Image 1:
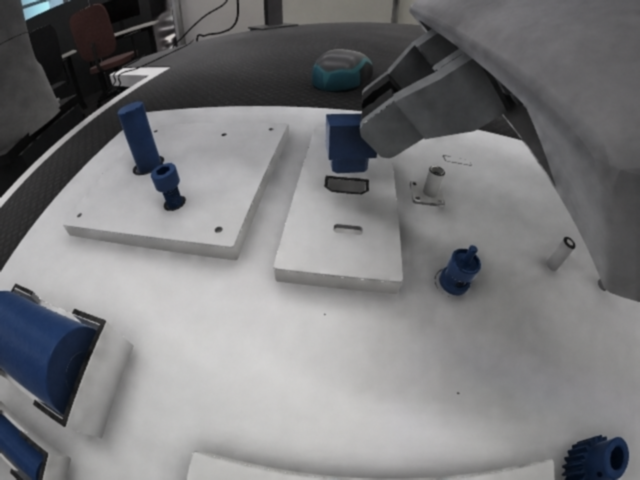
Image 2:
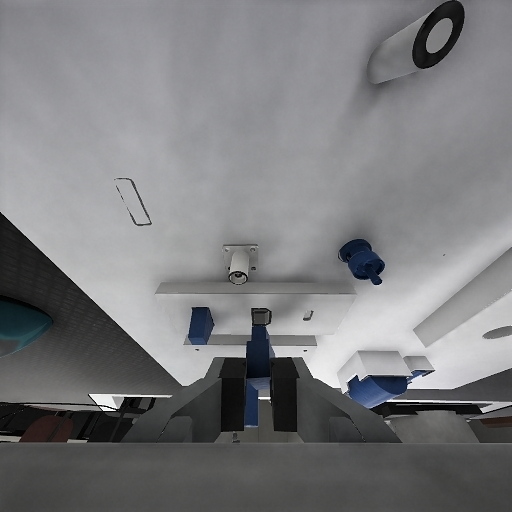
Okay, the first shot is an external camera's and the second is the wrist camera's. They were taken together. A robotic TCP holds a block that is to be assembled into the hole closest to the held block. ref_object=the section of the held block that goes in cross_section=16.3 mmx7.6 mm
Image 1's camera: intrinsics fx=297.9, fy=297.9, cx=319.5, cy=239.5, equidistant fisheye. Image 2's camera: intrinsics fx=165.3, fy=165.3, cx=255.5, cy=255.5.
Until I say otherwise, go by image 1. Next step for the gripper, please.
Roll the block 14° clockwise, as seen from its rear end. Then slide it straight in.
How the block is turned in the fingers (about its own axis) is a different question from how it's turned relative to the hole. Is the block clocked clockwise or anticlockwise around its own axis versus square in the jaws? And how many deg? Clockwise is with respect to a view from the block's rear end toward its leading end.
anticlockwise, 14°
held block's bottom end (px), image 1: (349, 168)
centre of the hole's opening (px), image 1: (346, 185)
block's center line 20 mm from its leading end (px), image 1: (352, 129)
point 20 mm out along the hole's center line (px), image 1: (350, 148)
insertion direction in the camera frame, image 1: [-0.02, 0.67, 0.74]
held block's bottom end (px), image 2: (261, 332)
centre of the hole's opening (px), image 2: (261, 317)
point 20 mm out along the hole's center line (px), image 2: (262, 351)
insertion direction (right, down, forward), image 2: [0.01, -0.63, 0.77]
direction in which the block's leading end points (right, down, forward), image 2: [0.00, -0.64, 0.77]
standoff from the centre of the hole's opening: 9.7 mm
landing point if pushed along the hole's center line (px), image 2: (261, 317)
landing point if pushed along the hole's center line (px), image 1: (347, 184)
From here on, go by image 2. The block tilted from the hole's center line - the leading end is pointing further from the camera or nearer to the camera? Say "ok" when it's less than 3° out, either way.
ok
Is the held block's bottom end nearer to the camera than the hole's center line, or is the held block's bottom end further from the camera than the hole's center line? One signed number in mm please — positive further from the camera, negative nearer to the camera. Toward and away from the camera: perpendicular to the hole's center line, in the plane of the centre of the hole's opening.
-0.3
